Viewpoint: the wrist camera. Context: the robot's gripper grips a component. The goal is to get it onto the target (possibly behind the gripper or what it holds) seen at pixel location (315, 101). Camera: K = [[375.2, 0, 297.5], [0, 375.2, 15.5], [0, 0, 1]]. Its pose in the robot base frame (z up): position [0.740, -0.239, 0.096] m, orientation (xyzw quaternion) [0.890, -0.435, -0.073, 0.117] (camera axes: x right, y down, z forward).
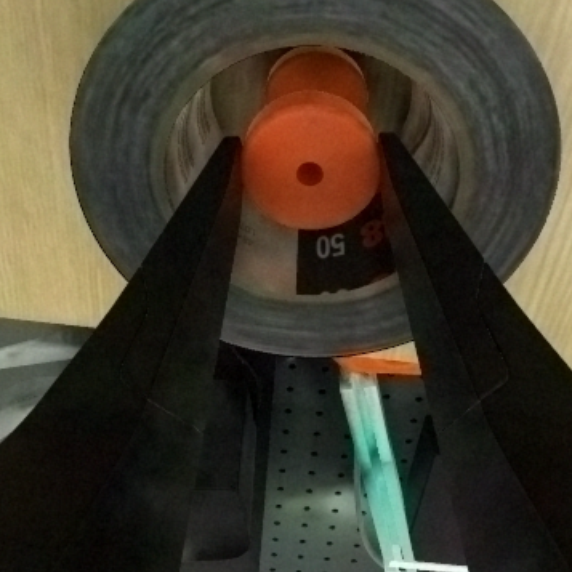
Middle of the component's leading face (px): [310, 149]
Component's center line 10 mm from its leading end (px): [310, 171]
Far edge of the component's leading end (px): [311, 206]
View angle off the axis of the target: 29 deg
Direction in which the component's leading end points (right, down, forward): [0.03, -0.22, 0.98]
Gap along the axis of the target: 28 mm
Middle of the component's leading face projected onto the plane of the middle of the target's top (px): [309, 101]
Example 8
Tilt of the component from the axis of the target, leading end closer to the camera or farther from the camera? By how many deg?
3 deg farther
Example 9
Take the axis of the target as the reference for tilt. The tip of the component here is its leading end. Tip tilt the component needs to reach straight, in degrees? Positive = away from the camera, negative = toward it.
-3°
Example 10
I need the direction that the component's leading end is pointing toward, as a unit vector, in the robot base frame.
[-0.05, -0.03, -1.00]
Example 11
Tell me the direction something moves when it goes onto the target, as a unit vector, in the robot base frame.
[0.00, 0.00, -1.00]
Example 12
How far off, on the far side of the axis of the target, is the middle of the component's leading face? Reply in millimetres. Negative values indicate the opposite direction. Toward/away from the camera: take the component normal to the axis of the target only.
0
